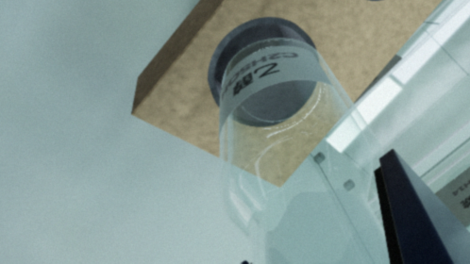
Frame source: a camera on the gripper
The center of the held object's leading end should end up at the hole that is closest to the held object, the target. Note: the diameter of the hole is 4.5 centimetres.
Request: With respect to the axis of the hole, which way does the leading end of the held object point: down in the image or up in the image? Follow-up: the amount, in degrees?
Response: 7° up
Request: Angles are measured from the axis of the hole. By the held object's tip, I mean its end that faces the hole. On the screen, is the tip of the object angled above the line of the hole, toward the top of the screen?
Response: Yes
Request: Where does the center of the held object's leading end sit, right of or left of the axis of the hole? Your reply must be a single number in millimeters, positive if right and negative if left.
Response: 0.2
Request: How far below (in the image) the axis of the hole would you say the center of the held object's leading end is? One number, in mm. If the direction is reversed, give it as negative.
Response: 0.7
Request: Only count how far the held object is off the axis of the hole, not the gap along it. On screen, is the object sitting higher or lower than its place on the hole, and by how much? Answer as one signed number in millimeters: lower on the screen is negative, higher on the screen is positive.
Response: -0.7 mm
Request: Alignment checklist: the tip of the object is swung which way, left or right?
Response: right
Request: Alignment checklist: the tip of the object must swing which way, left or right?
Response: left
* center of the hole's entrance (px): [268, 76]
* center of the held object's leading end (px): [276, 86]
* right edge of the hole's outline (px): [315, 69]
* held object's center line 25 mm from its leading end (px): [287, 123]
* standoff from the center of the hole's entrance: 10.6 mm
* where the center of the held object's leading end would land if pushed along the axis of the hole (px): [268, 77]
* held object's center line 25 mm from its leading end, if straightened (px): [301, 114]
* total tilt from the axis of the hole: 13°
